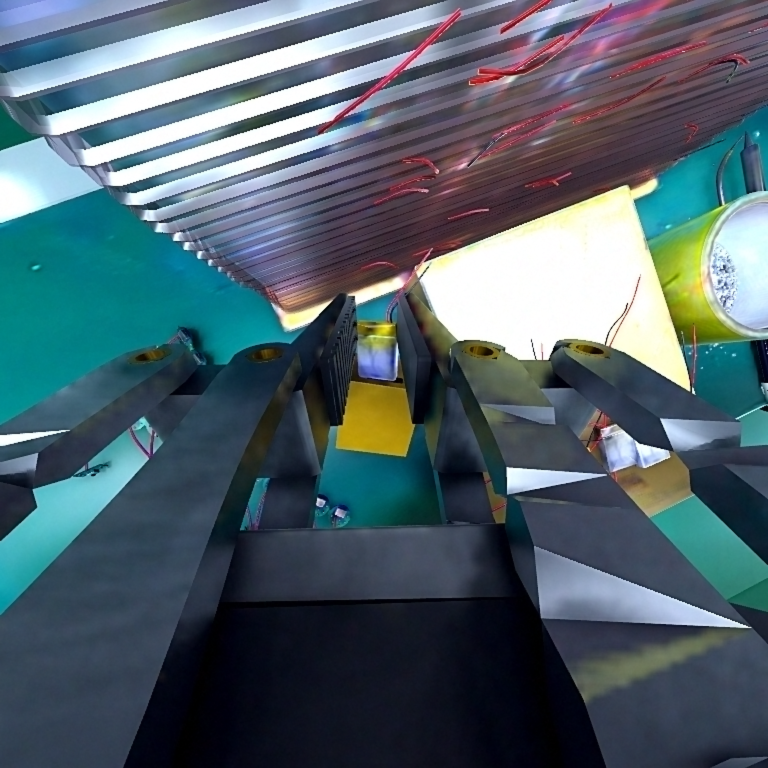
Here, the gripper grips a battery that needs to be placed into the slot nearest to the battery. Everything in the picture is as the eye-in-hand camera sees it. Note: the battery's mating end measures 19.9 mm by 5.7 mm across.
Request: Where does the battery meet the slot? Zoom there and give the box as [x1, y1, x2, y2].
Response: [290, 220, 500, 430]
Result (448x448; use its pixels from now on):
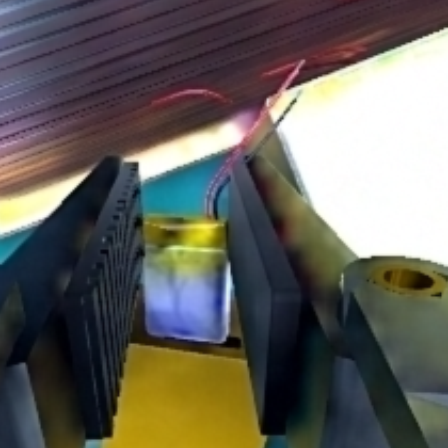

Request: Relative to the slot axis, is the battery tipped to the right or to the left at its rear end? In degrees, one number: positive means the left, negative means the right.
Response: 10

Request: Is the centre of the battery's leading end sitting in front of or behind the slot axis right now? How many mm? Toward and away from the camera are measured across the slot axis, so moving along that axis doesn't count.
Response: In front, 3.9 mm

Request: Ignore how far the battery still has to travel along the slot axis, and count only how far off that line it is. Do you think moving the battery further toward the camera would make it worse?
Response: Yes

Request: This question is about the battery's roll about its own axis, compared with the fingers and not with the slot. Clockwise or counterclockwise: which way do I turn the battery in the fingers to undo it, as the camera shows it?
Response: counterclockwise

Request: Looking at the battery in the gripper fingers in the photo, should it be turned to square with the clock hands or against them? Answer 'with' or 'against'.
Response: against

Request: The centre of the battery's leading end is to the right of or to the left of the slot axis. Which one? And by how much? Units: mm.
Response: Left, 3.2 mm

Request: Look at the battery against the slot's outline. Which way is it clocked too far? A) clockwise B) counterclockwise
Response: A
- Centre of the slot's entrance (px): (200,337)
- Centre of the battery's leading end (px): (187,335)
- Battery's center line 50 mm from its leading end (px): (183,111)
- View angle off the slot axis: 65°
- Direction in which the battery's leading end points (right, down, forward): [0.01, 0.88, 0.48]
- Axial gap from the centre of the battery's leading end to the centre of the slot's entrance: 1.7 mm
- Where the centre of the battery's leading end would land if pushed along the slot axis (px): (186,341)
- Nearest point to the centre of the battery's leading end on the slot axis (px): (201,331)
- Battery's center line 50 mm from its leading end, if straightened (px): (226,115)
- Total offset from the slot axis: 5.1 mm
